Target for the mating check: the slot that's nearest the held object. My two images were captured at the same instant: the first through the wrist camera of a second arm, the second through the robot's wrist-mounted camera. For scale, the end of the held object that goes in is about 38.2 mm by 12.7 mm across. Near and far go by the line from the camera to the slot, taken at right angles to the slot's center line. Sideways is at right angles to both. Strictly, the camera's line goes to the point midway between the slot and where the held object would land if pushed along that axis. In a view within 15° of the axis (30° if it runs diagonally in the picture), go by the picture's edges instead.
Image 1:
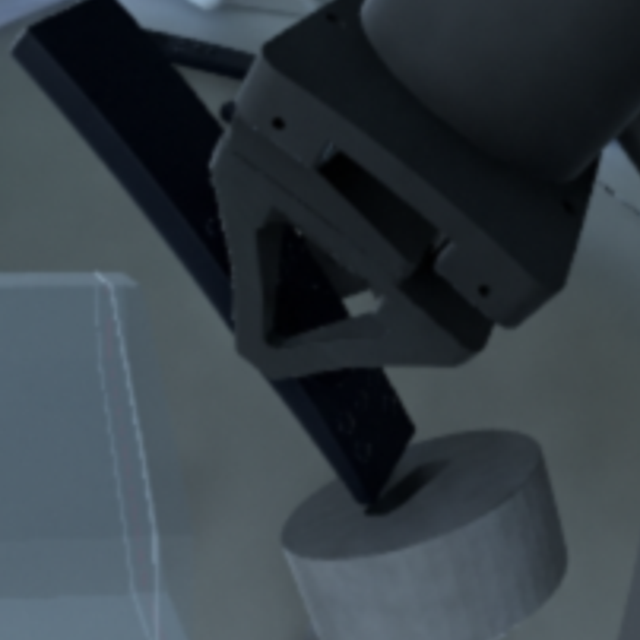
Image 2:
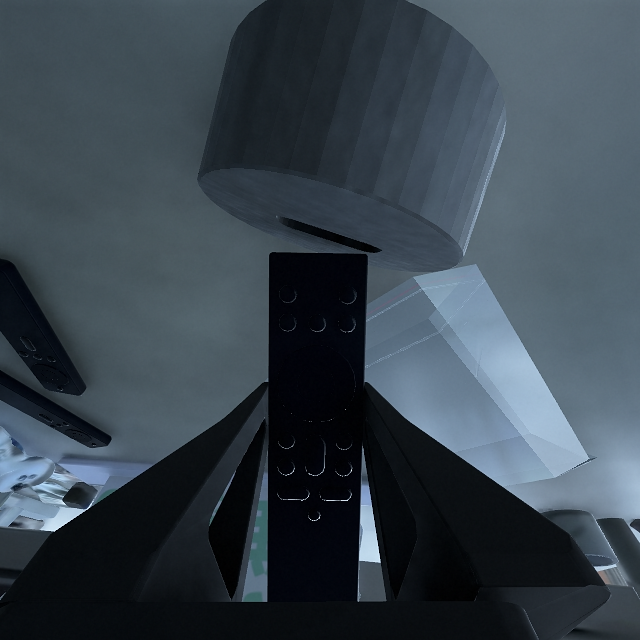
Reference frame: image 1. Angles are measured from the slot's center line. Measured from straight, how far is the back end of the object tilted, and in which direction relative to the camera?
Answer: 12.5°, toward the camera
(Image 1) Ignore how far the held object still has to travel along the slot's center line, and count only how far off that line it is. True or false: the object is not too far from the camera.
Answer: False
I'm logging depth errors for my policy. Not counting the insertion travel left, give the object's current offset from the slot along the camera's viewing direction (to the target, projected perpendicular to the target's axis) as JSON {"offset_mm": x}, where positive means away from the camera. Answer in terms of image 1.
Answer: {"offset_mm": 6.3}
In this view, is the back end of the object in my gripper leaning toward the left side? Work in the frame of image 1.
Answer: Yes
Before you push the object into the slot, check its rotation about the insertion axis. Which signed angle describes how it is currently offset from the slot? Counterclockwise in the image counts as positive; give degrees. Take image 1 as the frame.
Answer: +5.9°
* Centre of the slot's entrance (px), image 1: x=408, y=486
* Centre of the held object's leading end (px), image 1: x=386, y=468
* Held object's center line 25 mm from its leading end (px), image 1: x=350, y=407
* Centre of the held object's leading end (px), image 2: x=318, y=254
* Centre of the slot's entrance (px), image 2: x=329, y=236
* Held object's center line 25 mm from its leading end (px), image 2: x=317, y=316
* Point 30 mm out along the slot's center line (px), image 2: x=306, y=313
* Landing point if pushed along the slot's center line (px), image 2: x=323, y=238
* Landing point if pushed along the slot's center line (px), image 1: x=393, y=485
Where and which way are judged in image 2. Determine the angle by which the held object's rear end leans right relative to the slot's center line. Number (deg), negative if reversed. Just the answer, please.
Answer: 15.3
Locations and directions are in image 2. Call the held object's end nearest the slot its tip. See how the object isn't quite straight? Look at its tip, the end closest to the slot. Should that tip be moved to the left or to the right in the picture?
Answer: Right
